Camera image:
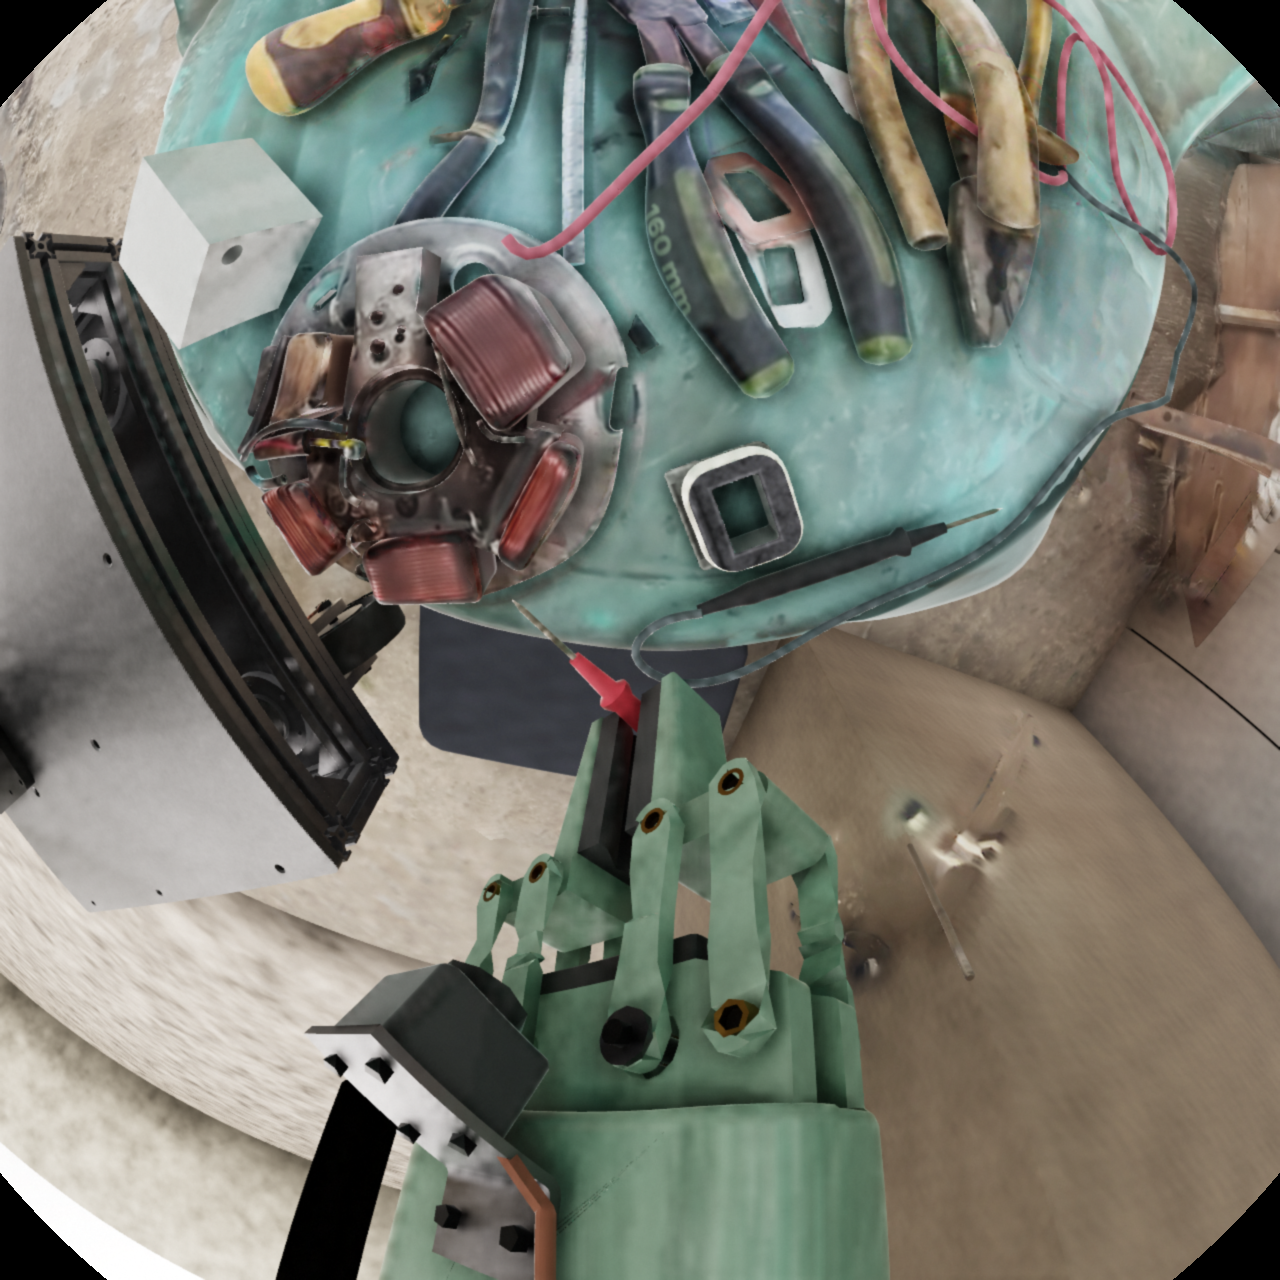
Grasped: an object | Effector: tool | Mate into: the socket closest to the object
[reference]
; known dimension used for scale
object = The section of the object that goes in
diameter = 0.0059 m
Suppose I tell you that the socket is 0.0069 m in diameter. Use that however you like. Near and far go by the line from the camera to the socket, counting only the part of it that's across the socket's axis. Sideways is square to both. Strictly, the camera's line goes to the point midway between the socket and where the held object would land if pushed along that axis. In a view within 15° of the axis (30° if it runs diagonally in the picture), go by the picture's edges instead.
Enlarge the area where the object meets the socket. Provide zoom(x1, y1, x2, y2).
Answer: zoom(0, 140, 610, 750)
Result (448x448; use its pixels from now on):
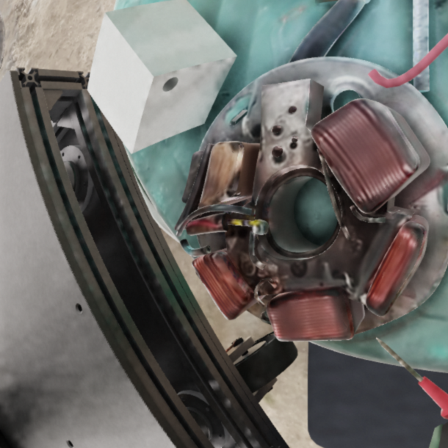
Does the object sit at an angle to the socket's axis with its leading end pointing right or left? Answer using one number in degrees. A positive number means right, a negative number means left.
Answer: -5
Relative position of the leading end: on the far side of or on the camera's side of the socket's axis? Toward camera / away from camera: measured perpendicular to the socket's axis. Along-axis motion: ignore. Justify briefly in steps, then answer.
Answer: Leading end at (375, 336), socket at (170, 84)
Gap along the axis ≈ 126.5 mm
Pushed straight in, it lands at (170, 96)
Its miss has a component of 9.2 px away from the camera
Scale that way ≈ 1.35 px/mm
Offset = 9.2 / 1.35 = 6.8 mm
Answer: Far side
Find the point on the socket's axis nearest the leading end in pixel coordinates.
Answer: (382, 333)
